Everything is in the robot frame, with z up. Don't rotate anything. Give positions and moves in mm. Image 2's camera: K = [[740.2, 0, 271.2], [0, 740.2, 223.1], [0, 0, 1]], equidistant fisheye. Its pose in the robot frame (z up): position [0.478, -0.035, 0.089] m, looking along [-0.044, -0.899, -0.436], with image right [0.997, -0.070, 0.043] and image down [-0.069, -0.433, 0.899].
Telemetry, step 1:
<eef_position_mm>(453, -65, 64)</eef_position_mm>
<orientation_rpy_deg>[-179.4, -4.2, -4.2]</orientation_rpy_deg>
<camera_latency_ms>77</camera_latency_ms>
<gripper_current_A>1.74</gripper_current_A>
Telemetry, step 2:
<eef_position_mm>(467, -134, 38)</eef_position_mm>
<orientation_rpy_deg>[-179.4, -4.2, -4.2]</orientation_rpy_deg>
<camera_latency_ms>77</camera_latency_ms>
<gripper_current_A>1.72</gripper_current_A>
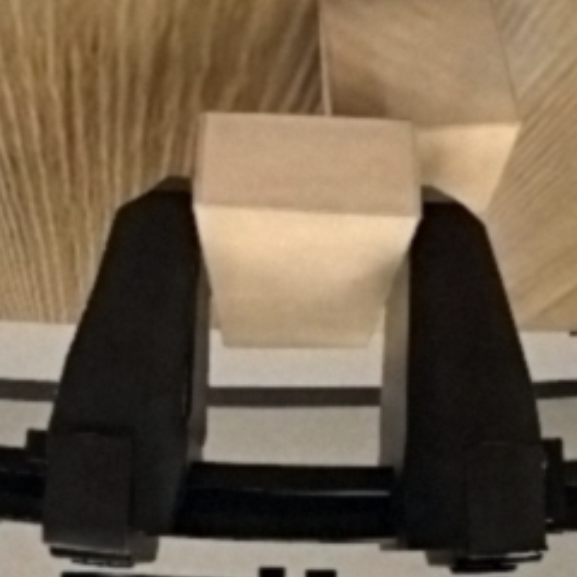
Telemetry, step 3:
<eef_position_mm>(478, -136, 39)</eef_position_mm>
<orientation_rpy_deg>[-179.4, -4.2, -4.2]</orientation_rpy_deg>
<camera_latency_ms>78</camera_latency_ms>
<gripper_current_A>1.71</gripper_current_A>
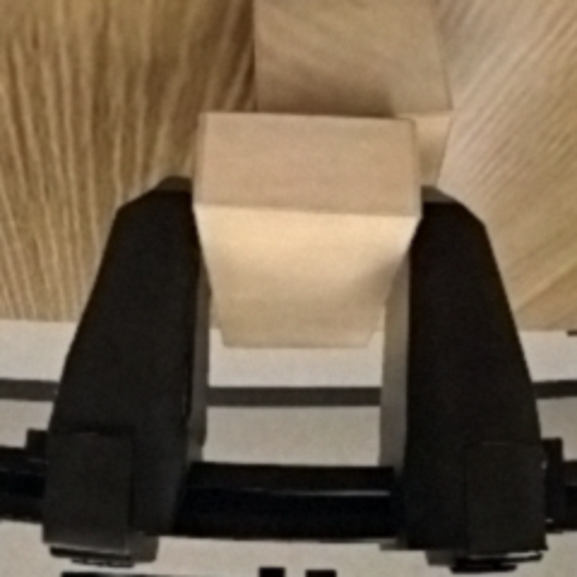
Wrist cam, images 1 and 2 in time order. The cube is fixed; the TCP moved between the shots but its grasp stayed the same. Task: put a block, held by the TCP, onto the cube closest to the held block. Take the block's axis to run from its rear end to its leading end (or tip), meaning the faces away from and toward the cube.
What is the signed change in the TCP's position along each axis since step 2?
(11, -2, 1)

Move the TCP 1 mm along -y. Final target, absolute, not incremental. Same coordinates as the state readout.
(478, -137, 39)
